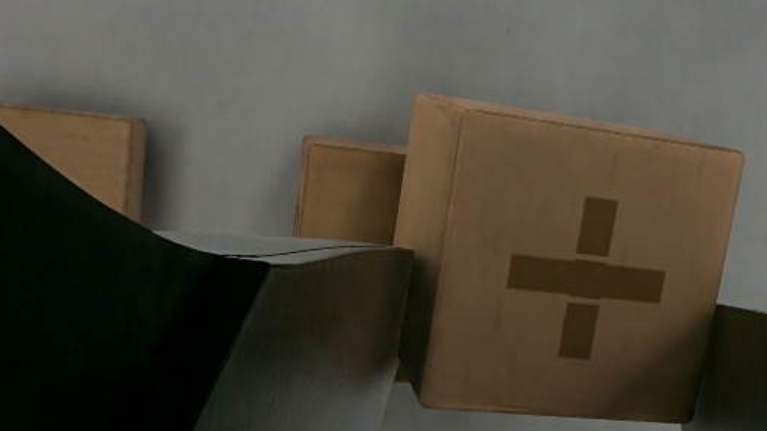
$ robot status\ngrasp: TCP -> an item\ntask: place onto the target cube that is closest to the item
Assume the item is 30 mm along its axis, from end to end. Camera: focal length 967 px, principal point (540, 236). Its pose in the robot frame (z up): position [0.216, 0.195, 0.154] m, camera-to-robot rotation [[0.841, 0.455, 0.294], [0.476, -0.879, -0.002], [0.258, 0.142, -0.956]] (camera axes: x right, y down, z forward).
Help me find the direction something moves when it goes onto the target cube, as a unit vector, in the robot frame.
[0.00, 0.00, -1.00]

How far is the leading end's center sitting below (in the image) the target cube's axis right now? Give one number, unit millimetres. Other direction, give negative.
-6

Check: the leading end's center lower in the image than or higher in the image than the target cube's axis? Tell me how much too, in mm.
Higher, 6 mm

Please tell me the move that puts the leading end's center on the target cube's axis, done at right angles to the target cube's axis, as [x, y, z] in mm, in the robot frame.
[-7.5, -11.5, 0.0]

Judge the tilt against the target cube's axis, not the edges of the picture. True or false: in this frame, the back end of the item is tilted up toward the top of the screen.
False

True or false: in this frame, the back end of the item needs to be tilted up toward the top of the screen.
True

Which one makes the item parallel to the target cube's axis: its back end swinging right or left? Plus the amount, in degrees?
Left, 1°

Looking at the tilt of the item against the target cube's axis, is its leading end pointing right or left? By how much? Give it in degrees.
Left, 1°

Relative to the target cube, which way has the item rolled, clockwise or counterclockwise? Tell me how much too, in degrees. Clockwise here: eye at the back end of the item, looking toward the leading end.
Clockwise, 1°

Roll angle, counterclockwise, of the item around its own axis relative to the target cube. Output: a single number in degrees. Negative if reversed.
-1

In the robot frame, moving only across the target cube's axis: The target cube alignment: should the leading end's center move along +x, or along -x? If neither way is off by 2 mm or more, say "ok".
-x

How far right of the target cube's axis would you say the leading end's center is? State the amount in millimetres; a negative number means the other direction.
12

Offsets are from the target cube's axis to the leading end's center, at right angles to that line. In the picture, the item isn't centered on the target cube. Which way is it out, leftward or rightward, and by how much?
Rightward, 12 mm

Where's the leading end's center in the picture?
(512, 224)

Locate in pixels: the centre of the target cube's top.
(414, 272)

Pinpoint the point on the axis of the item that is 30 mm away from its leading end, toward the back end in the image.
(588, 279)

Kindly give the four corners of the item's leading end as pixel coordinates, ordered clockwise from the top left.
(414, 90), (639, 126), (599, 343), (380, 325)

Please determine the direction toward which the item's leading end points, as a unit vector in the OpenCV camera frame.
[-0.28, -0.19, 0.94]

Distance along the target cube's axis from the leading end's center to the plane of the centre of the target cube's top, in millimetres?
Unclear from nearly end-on: roughly 0 to 14 mm. A look from the side would settle it.

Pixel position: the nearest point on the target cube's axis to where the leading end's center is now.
(418, 276)

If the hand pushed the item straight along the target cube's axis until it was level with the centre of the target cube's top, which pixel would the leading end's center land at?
(506, 221)

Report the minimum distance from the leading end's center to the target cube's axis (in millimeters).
14 mm
